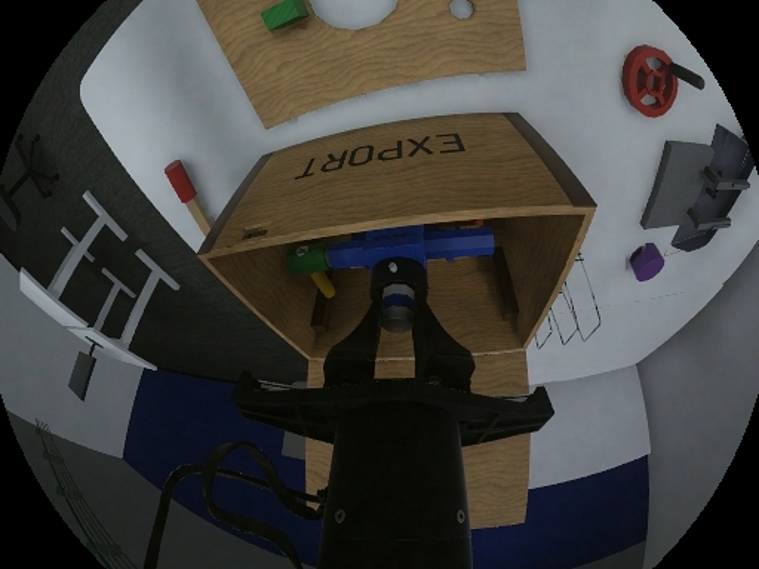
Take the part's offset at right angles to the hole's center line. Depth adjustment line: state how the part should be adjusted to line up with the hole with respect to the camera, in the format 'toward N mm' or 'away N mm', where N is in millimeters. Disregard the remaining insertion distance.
away 11 mm
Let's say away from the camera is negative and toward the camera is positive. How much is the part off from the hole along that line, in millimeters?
+11 mm
